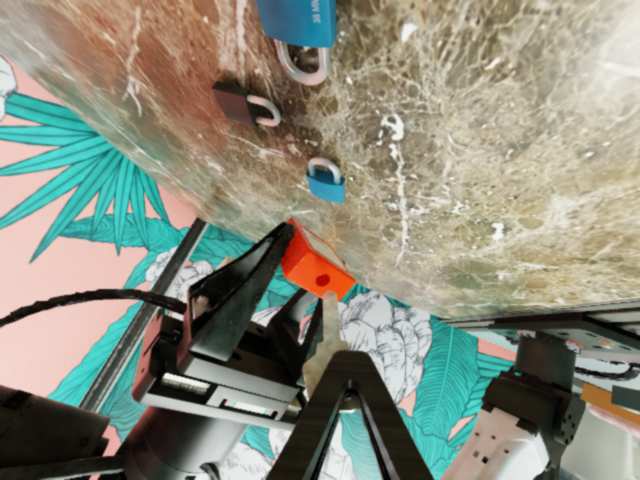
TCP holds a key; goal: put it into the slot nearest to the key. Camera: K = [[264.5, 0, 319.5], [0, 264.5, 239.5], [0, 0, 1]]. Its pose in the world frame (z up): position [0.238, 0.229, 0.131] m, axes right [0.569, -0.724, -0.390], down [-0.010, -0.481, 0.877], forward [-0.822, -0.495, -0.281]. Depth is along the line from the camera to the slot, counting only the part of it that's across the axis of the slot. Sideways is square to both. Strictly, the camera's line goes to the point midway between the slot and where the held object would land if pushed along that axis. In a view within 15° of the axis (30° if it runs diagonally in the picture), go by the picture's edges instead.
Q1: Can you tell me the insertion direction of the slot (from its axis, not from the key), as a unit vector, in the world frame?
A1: [-0.86, 0.00, -0.51]

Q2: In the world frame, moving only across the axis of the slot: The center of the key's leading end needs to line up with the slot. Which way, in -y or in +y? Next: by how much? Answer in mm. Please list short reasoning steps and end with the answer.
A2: Move right ≈ -0.3 mm, along [0.46, -0.45, -0.77]
Move away from the camera ≈ -0.3 mm, along [-0.23, -0.90, 0.38]
y: -0.3 × -0.45 + -0.3 × -0.9 = 0.4 mm
So: +y, 0.4 mm

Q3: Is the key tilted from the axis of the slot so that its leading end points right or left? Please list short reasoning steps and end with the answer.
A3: Leading end at (329, 291)
30 mm back along its center line: (332, 344)
If it were straight, that would be at (352, 335)
The difference has a component of 22.5 px left
At about 2.42 px/mm, that's 22.5 / 2.42 = 9.3 mm
Its tail end leans asin(9.3 / 30) = 18° that way, so its leading end points right
So: Right

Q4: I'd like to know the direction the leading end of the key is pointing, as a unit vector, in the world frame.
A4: [-0.67, -0.13, -0.73]

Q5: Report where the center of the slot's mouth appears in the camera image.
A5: (322, 280)

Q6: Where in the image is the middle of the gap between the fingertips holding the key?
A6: (351, 358)

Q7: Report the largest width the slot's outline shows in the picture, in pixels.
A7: 15 px

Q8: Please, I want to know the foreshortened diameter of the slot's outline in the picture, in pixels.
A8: 12 px

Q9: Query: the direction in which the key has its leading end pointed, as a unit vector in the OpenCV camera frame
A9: [-0.01, -0.57, 0.82]

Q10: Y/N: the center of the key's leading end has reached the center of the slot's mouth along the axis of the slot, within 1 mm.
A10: No

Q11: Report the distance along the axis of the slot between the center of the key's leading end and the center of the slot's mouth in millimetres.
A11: 10.3 mm

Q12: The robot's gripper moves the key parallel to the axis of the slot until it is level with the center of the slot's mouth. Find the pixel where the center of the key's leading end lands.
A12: (323, 280)
